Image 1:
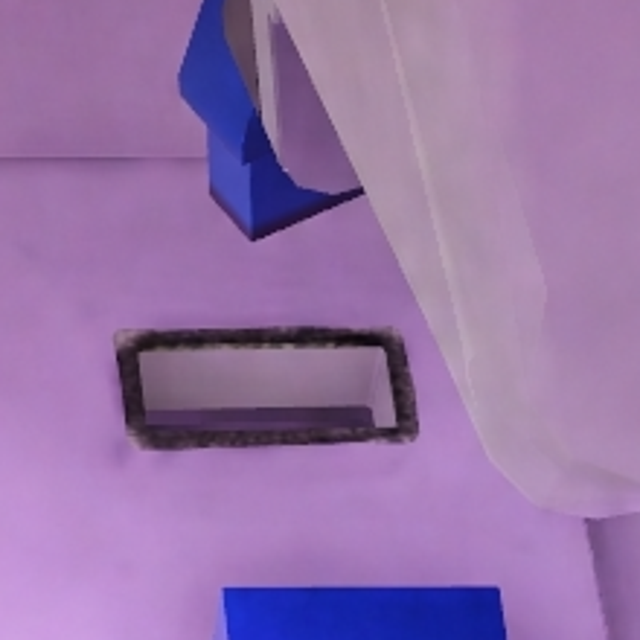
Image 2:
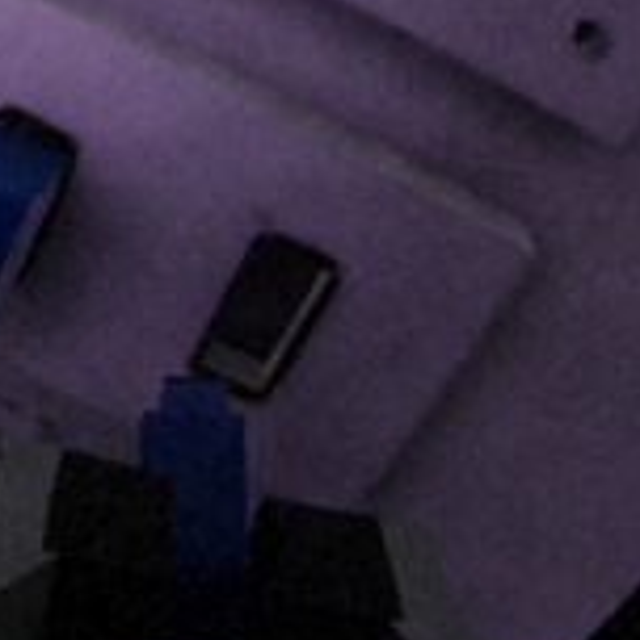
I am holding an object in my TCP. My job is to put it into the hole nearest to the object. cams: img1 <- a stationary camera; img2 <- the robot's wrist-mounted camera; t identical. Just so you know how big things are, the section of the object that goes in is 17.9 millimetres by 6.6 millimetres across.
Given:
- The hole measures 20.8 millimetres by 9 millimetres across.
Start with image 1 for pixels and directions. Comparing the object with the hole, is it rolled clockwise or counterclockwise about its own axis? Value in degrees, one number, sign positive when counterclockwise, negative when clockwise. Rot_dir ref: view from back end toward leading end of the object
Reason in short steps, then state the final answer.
Across its leading end, its midline runs from [230, 220] to [432, 132]
Matched to the hole, that would run from [214, 188] to [448, 163]
So it's rolled about 24° counterclockwise
Final answer: 24

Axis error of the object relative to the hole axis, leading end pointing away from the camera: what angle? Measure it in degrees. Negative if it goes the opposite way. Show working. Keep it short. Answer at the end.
Leading end at [332, 176]
10 mm back along its center line: [328, 77]
If it were straight, that would be at [349, 88]
The difference has a component of 7.7 px away from the camera
At about 9.96 px/mm, that's 7.7 / 9.96 = 0.8 mm
Its back end leans asin(0.8 / 10) = 5° that way, so its leading end points towards the camera
Final answer: -5

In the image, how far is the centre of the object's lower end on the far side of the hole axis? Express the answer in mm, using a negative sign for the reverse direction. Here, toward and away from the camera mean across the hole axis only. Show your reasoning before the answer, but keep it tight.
Image 1: leading end at [332, 176], hole at [267, 386]
Image 2: leading end at [194, 451], hole at [263, 321]
Let g be the gap along the axis, d the offset away from image 1's camera, and s the offset to the right in image 1
s ≈ 1.9 mm
In image 1 it looks 16.5 mm out along the axis: 0.62 g + 0.78 d = 16.5
In image 2 it looks -3.5 mm across the axis (right is positive): 0.87 d - 0.49 s = -3.5
Solving: g = 30.3 mm, d = -3.0 mm
Final answer: -3.0

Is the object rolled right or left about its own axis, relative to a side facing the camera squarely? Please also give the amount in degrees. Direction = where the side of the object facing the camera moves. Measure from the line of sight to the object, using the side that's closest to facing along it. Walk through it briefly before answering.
Across its leading end, its midline runs from [230, 220] to [432, 132]
Square to the camera, that would run from [213, 180] to [450, 171]
So it's rolled about 30° right
Final answer: Right, 30°
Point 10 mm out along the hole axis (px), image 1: [282, 309]
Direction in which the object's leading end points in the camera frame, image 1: [0.01, 0.69, 0.72]
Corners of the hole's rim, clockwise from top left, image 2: [268, 240], [333, 273], [258, 396], [197, 366]
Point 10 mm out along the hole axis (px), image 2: [253, 361]
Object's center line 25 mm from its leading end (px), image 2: [191, 605]
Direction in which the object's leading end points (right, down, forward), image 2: [0.02, -0.38, 0.92]
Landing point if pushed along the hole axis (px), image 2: [236, 316]
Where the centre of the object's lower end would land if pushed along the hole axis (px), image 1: [285, 419]
